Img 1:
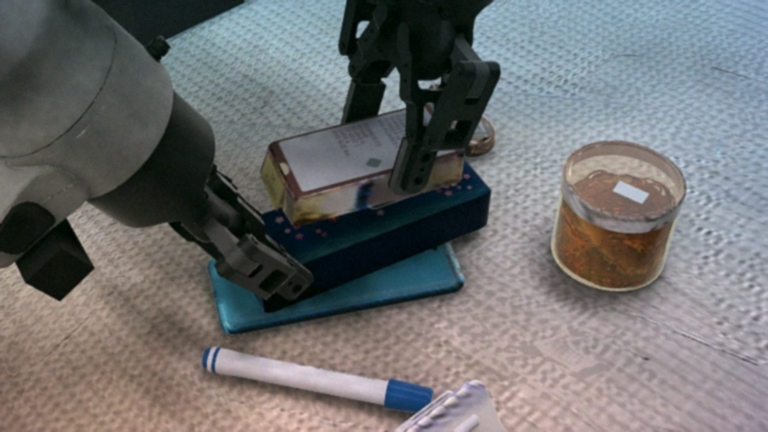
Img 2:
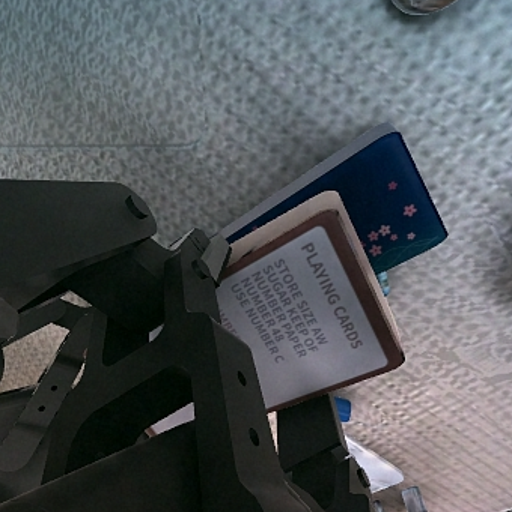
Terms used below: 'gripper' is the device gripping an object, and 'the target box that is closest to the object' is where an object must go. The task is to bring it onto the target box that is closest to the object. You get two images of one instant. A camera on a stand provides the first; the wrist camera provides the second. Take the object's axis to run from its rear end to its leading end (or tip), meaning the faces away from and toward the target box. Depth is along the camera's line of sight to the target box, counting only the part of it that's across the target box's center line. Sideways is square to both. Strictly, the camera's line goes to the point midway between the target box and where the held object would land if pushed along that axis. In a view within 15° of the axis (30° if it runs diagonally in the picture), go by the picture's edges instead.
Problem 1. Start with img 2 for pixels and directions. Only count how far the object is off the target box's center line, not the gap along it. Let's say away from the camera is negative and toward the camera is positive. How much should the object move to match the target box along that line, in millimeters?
+2 mm
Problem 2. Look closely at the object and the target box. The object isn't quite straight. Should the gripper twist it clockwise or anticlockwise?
anticlockwise
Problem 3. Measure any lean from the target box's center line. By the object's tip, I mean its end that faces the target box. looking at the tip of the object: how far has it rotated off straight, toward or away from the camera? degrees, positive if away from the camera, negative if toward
+4°
